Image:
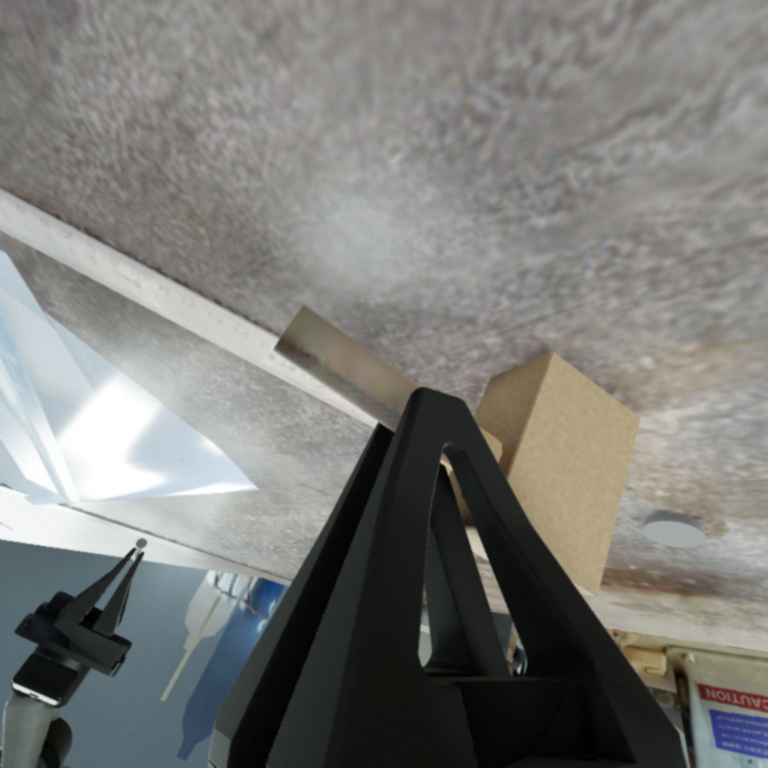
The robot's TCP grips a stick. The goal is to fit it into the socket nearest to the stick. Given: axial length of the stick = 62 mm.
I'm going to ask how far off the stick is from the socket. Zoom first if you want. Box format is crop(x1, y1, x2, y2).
crop(330, 300, 650, 620)
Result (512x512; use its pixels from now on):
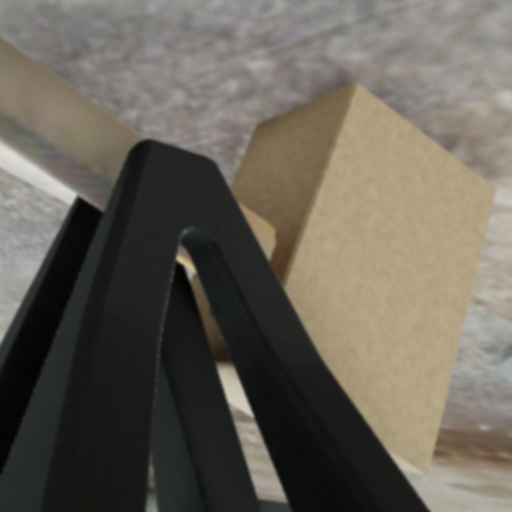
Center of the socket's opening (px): (239, 282)
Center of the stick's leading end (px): (247, 258)
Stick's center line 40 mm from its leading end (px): (52, 126)
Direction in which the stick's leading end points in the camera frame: [0.81, 0.55, 0.21]
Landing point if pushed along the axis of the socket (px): (269, 273)
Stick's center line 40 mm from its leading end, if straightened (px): (51, 128)
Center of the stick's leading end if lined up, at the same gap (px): (217, 268)
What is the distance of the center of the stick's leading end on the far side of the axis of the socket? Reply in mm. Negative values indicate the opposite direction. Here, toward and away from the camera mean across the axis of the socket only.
-7.0
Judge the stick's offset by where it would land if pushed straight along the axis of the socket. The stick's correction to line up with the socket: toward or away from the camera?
Away
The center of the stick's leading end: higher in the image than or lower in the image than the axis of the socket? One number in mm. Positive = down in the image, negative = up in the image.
-4.3
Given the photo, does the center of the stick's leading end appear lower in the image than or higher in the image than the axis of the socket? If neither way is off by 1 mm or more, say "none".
Higher
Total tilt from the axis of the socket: 0.3°
